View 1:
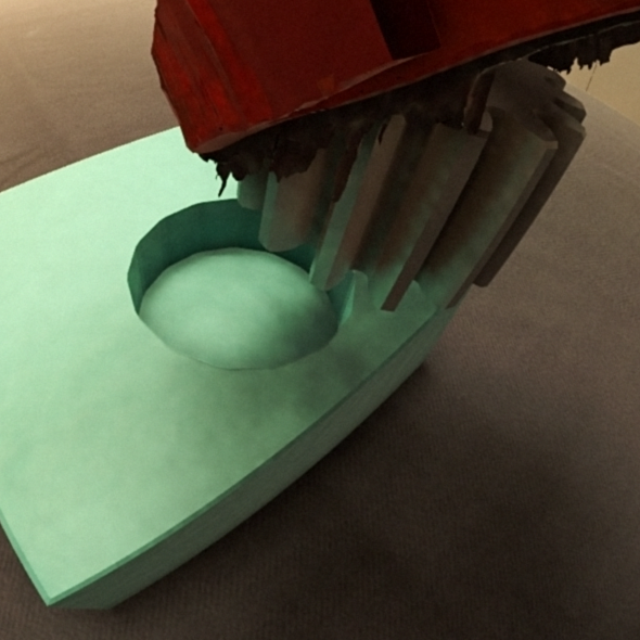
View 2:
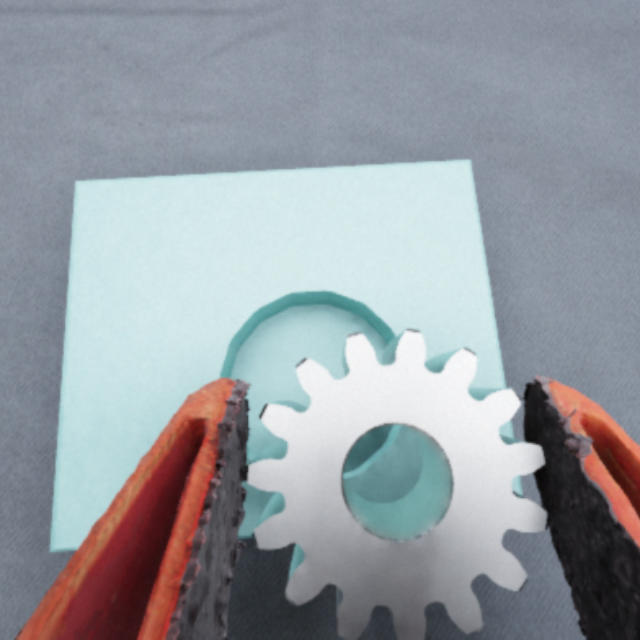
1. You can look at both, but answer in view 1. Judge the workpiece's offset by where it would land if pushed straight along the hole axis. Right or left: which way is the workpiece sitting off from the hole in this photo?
right
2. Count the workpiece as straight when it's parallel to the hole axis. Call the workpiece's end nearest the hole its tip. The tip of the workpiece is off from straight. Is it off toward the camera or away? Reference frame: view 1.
away
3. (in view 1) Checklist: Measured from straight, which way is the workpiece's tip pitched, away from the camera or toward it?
The tip is pitched 4° away from the camera.
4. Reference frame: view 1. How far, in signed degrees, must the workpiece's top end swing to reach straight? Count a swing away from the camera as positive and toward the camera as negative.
+4°
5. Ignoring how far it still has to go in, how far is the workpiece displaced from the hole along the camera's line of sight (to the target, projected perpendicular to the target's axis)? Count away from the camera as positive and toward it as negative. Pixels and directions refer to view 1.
-1 mm
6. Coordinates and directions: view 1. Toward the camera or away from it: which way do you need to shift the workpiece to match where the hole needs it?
Away
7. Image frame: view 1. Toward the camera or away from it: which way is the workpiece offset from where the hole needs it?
Toward
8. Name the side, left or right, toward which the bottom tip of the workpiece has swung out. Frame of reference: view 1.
left
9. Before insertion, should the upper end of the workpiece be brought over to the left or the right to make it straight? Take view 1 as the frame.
left
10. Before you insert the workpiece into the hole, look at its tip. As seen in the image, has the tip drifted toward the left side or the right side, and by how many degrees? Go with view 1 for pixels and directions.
The left side, 2 degrees
